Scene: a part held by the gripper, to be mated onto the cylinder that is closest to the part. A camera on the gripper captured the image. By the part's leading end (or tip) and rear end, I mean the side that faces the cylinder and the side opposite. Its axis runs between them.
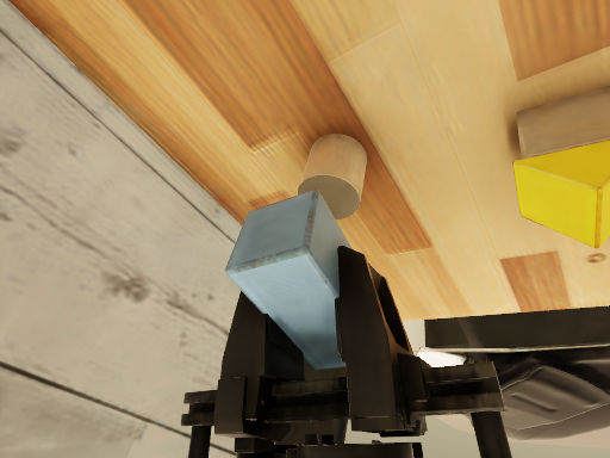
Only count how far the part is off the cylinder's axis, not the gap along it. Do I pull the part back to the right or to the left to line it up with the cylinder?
left
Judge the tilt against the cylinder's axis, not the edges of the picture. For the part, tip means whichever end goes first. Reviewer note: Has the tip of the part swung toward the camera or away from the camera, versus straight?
The tip has swung 9° away from the camera.
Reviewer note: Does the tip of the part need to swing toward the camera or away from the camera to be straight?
The tip needs to swing 9° toward the camera.
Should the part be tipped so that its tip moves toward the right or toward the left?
Its tip should move toward the right.
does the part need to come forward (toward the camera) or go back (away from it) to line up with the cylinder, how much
back, 2.5 mm
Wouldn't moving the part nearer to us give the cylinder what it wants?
No
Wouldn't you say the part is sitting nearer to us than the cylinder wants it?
Yes
